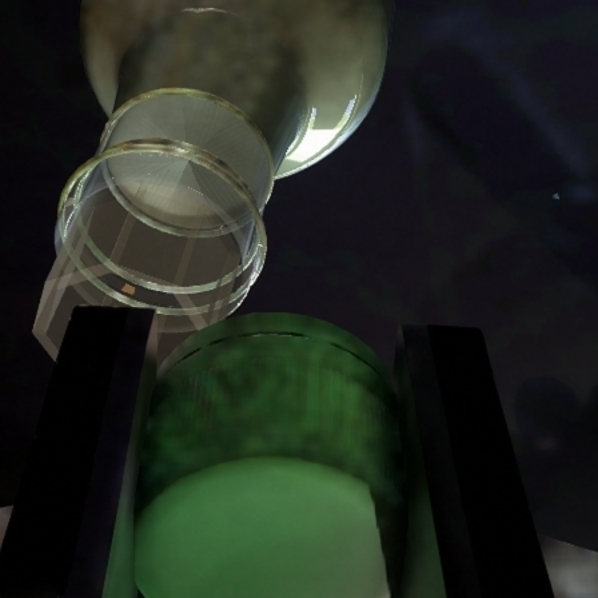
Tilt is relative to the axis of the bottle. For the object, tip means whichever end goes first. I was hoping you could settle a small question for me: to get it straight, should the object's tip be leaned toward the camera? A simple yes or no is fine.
Yes
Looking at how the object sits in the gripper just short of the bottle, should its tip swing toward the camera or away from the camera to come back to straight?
Its tip should swing 9° toward the camera.
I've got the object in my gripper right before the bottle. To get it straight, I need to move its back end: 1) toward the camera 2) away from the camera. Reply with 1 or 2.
2
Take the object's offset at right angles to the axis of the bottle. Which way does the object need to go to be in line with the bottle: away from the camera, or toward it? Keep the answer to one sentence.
It needs to go away from the camera.
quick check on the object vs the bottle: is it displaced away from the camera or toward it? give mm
toward the camera, 5 mm
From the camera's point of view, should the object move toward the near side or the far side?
Toward the far side.
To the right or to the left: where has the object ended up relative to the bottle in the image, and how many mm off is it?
To the right, 17 mm
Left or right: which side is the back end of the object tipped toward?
Right
